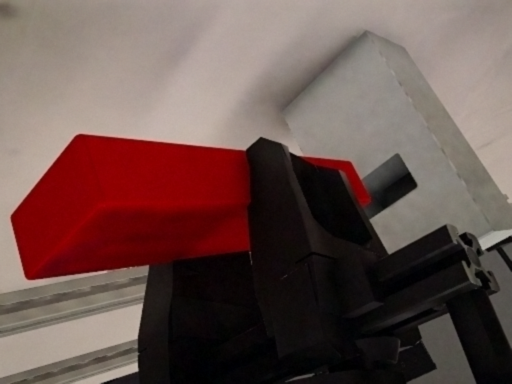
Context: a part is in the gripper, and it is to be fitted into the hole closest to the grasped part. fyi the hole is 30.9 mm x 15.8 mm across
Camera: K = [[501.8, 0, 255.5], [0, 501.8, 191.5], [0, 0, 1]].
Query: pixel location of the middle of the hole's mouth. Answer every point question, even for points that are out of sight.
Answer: (377, 190)

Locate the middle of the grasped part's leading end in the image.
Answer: (327, 204)

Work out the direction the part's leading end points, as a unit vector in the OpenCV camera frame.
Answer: [0.64, 0.01, 0.77]

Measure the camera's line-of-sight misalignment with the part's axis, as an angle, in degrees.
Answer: 32°

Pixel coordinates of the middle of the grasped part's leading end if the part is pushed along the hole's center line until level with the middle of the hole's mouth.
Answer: (398, 204)

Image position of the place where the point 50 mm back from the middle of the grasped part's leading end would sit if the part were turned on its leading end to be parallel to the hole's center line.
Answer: (206, 205)

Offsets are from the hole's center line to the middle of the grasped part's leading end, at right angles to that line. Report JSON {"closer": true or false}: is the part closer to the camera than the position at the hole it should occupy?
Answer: {"closer": true}

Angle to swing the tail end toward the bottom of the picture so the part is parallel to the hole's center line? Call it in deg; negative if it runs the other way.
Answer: 0

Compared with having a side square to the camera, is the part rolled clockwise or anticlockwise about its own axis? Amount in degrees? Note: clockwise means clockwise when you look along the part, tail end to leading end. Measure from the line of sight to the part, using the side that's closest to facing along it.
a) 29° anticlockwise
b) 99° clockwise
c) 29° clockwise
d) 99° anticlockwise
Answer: a

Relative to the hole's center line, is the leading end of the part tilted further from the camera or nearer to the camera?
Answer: further

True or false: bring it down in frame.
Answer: False

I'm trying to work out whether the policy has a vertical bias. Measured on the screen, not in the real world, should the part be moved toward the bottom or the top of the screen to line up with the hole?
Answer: Top

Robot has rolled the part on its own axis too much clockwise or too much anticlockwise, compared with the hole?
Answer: clockwise

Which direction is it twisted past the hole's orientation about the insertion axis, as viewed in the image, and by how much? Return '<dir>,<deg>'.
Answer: clockwise,2
